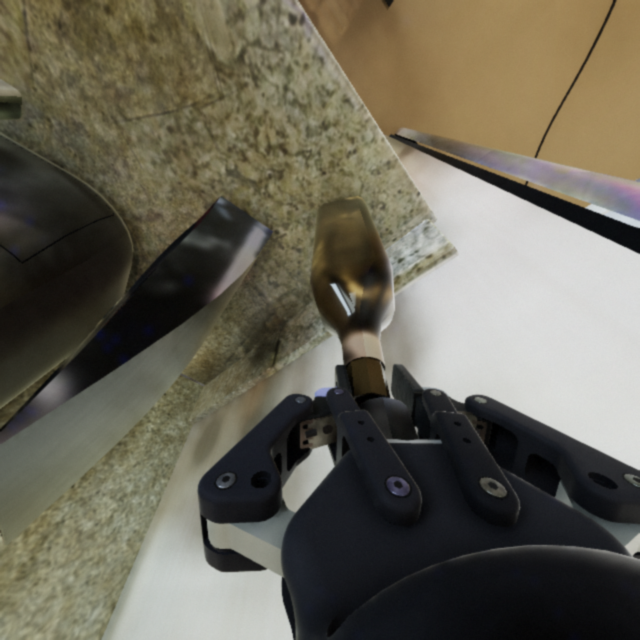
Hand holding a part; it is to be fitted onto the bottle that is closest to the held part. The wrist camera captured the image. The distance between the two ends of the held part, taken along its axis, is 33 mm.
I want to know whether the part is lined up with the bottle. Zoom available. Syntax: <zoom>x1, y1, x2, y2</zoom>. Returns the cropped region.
<zoom>330, 340, 450, 460</zoom>
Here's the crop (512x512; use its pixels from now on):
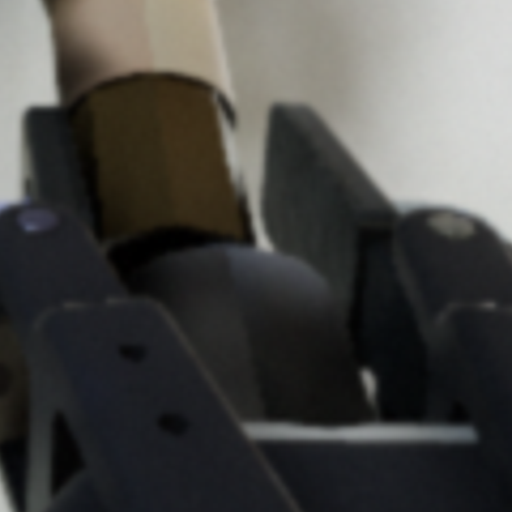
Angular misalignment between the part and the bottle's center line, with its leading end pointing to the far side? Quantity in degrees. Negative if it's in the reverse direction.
5
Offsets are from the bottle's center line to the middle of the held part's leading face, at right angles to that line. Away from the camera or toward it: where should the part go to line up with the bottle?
Away from it
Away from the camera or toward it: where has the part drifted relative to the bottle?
Toward it
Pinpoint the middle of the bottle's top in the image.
[169, 278]
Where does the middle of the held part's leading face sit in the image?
[212, 316]
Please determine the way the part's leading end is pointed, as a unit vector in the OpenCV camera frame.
[0.01, -0.57, 0.82]
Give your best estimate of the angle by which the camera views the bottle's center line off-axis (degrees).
59
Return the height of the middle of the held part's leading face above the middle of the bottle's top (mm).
8.1
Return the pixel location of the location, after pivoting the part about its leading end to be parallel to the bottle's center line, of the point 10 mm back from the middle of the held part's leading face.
[226, 393]
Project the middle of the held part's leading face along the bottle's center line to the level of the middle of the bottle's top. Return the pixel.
[202, 259]
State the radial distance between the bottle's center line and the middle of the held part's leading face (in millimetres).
6.1
